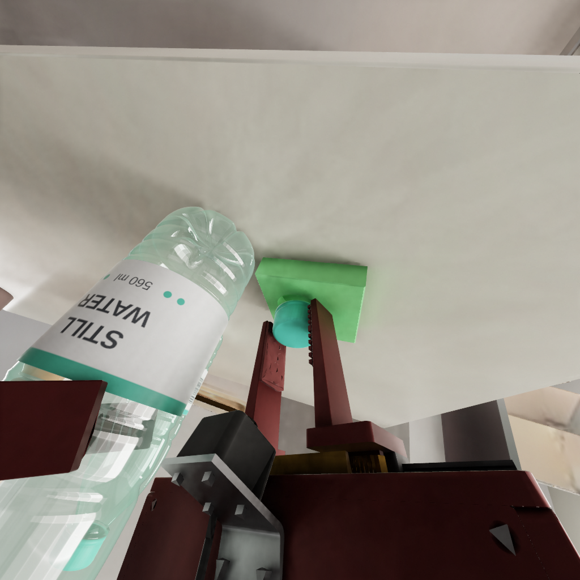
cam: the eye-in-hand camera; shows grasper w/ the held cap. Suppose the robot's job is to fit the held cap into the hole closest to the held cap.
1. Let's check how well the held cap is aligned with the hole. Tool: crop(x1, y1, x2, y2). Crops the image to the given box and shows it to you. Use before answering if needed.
crop(250, 250, 350, 350)
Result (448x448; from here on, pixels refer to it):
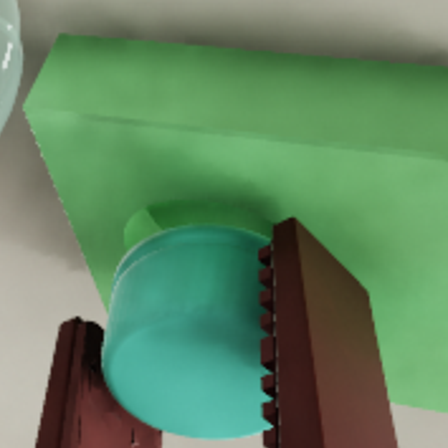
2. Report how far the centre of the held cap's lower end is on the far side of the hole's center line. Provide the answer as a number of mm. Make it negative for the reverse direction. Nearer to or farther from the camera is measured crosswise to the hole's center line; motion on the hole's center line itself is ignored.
+0.3
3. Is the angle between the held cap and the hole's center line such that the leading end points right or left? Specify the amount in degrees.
8° left
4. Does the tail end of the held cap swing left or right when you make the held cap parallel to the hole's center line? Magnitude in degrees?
8° left
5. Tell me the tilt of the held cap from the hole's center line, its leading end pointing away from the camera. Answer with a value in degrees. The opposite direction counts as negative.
+15
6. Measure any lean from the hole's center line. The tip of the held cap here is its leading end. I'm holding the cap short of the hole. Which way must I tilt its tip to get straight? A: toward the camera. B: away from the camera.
A
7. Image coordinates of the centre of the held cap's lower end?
x=212, y=298
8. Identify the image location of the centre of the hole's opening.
x=221, y=262
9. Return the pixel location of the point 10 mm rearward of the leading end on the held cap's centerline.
x=208, y=344
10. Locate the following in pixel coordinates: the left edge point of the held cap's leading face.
x=113, y=278
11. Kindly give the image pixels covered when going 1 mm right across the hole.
5.9
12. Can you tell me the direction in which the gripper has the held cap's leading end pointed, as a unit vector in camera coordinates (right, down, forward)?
[0.10, -0.64, 0.76]
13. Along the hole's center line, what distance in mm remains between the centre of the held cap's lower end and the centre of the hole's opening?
6.8 mm
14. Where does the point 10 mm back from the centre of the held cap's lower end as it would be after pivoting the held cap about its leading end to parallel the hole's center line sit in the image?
x=196, y=351
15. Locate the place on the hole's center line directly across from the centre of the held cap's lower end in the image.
x=210, y=296
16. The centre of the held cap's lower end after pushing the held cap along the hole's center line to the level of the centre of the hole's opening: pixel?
x=222, y=264
